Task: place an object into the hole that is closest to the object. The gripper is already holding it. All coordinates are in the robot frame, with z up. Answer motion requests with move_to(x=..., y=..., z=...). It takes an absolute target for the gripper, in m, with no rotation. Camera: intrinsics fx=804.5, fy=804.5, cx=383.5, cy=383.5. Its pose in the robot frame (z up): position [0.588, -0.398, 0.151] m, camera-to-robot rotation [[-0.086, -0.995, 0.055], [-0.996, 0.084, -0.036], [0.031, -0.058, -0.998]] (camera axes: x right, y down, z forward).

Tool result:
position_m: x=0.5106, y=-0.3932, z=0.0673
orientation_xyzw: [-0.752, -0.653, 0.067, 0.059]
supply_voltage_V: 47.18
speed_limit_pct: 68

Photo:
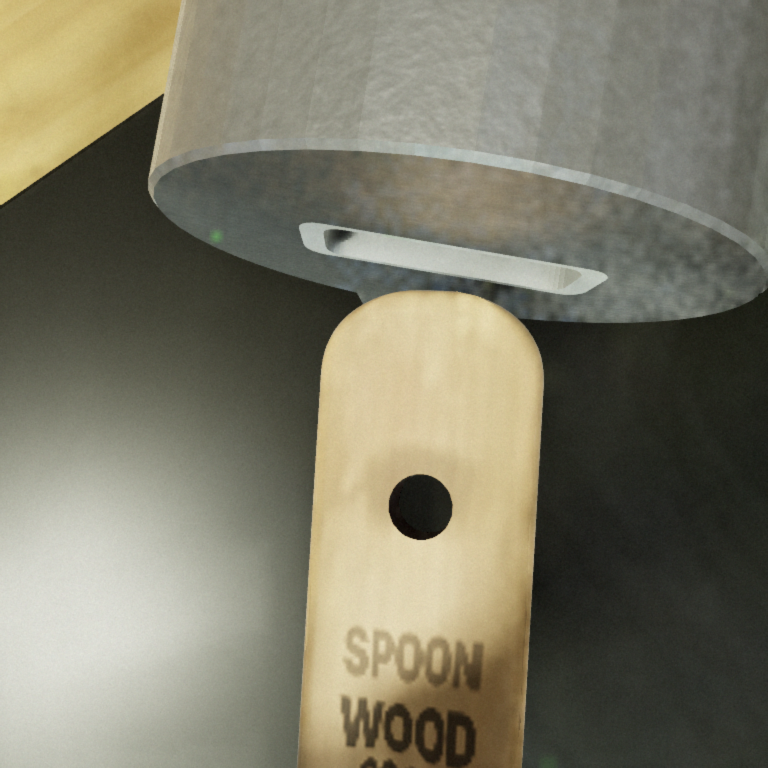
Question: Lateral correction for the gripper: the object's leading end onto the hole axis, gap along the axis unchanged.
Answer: move_to(x=0.5104, y=-0.3942, z=0.0634)
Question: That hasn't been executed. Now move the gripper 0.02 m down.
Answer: move_to(x=0.5106, y=-0.3932, z=0.0473)
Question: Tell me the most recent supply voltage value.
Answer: 47.18 V
